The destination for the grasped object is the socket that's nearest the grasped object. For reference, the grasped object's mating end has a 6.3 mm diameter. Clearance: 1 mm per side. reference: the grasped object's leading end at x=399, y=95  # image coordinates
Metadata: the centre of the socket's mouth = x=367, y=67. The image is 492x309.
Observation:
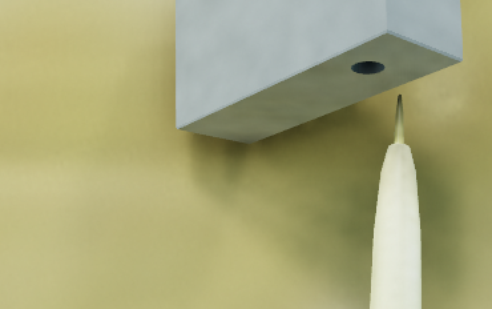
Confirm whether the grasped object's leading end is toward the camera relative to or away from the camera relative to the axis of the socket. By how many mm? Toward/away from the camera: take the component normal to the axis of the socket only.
Away, 7.4 mm

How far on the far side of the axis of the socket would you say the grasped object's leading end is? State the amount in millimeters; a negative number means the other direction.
7.4

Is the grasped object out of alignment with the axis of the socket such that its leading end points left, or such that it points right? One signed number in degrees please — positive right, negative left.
3.4

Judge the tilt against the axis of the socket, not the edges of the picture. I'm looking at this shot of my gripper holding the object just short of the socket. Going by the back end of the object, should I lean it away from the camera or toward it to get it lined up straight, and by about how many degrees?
Away from the camera, 10.0°

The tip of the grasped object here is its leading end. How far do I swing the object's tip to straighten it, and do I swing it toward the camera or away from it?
10.0°, toward the camera

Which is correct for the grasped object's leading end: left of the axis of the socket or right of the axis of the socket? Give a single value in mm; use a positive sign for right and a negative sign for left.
7.6

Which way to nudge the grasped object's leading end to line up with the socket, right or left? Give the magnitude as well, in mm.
Left, 7.6 mm

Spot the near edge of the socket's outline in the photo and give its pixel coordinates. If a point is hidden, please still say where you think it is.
x=367, y=61

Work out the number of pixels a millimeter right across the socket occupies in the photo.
4.1

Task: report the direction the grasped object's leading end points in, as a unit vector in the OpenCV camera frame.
[0.01, -0.96, 0.30]

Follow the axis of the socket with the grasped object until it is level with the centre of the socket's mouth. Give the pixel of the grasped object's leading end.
x=399, y=78

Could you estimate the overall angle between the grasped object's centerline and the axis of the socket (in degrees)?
10.6 deg
